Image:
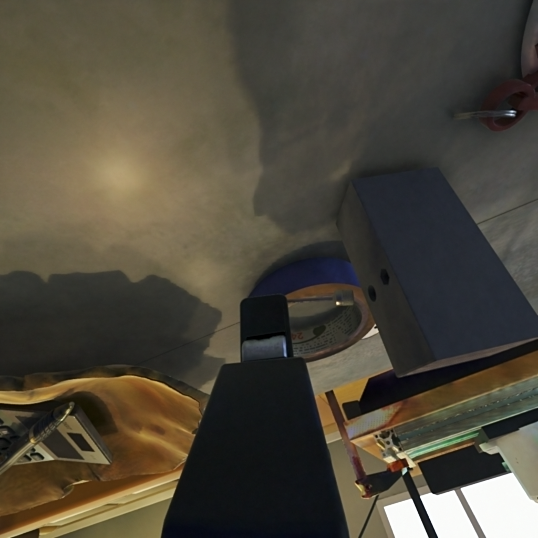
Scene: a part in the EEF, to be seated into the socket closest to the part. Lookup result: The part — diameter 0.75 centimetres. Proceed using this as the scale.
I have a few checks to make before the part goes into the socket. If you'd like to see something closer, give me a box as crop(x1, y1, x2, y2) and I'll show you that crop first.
crop(300, 230, 430, 360)
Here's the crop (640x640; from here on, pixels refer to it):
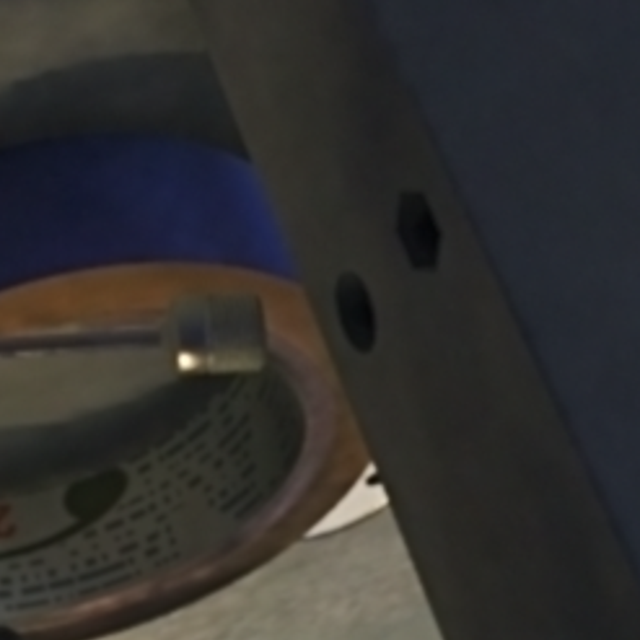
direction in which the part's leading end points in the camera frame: [0.99, -0.08, -0.09]
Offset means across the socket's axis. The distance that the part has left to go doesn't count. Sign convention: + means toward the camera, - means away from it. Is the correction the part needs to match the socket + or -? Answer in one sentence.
The correction is -.
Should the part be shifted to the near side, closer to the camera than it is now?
No
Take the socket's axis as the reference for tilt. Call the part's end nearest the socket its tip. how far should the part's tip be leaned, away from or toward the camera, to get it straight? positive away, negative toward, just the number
+11°
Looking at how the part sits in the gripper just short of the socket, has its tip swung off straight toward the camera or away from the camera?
Its tip has swung 11° toward the camera.
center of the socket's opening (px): (355, 311)
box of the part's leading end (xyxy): [252, 291, 267, 370]
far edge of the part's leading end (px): (253, 332)
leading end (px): (259, 330)
